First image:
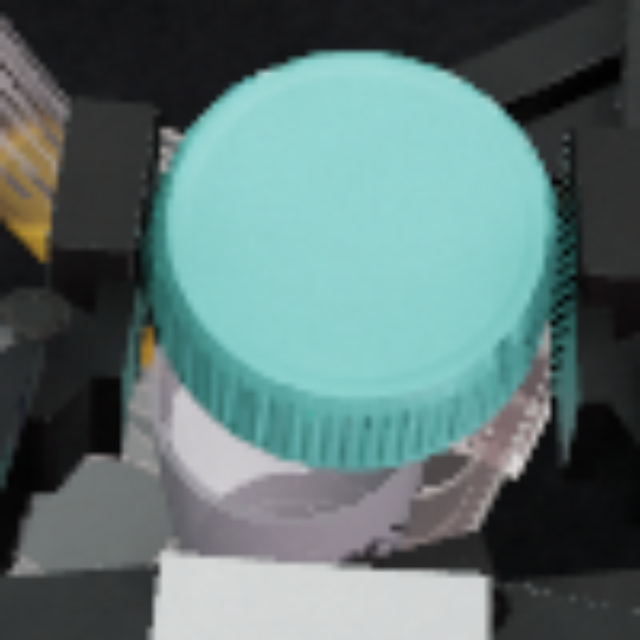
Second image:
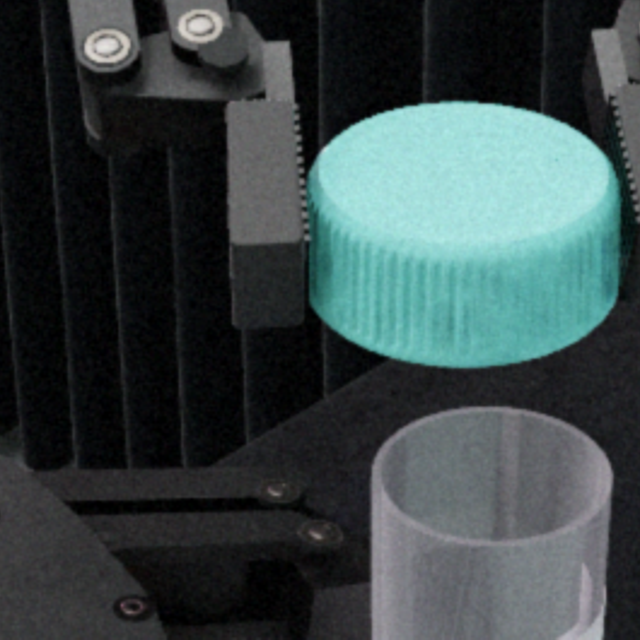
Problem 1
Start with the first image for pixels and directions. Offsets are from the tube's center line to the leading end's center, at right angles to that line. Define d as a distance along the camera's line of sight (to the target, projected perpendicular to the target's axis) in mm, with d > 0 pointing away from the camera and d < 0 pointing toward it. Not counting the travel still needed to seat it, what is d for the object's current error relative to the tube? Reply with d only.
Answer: 1.5
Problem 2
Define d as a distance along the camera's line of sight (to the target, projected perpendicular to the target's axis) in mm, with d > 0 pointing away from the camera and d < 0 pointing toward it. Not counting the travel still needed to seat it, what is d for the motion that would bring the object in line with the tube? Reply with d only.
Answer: -1.5
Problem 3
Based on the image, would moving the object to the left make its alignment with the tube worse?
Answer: No
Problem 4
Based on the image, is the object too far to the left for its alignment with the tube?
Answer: No
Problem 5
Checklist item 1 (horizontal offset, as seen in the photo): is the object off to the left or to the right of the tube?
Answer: Right
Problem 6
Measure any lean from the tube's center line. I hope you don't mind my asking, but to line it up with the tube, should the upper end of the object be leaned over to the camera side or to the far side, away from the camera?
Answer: Camera side
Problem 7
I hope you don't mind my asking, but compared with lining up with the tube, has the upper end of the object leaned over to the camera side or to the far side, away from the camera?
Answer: Far side
